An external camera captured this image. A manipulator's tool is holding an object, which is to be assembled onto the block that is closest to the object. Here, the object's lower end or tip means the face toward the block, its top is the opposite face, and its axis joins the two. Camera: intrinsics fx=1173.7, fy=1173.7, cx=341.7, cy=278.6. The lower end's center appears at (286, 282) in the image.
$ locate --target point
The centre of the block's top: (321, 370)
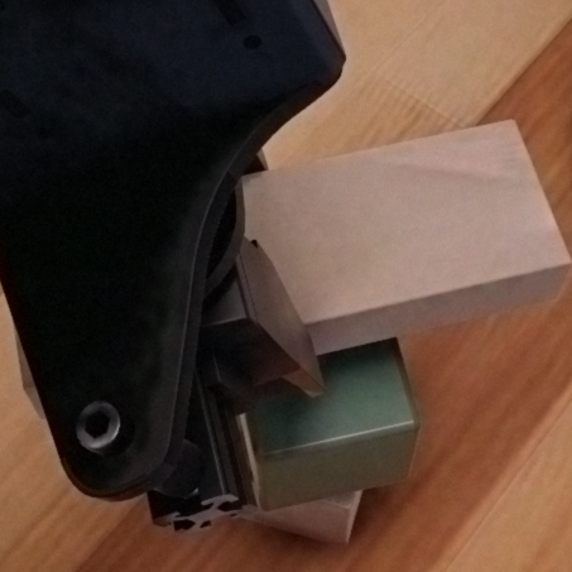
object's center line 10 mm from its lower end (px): (285, 255)
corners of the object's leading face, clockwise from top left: (15, 265), (503, 160), (557, 300), (40, 421)
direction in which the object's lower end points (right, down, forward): [-0.03, 0.46, 0.89]
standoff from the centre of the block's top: 10.9 mm
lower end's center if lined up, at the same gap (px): (322, 344)
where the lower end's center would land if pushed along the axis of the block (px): (287, 310)
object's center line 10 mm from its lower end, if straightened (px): (285, 254)
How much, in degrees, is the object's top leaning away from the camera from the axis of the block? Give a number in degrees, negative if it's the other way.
-1
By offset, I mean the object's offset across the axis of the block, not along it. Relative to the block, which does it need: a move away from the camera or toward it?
toward
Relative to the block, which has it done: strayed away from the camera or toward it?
away
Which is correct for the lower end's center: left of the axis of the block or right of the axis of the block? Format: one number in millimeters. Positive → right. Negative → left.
-6.0
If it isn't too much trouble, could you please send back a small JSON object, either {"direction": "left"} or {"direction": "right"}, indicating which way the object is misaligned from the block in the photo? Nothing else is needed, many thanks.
{"direction": "left"}
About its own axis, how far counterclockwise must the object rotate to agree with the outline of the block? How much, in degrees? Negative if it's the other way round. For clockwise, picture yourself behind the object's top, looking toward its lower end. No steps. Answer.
-1
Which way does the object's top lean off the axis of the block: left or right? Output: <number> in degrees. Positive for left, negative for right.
0
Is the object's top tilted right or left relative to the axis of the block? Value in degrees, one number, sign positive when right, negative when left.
0
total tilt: 1°
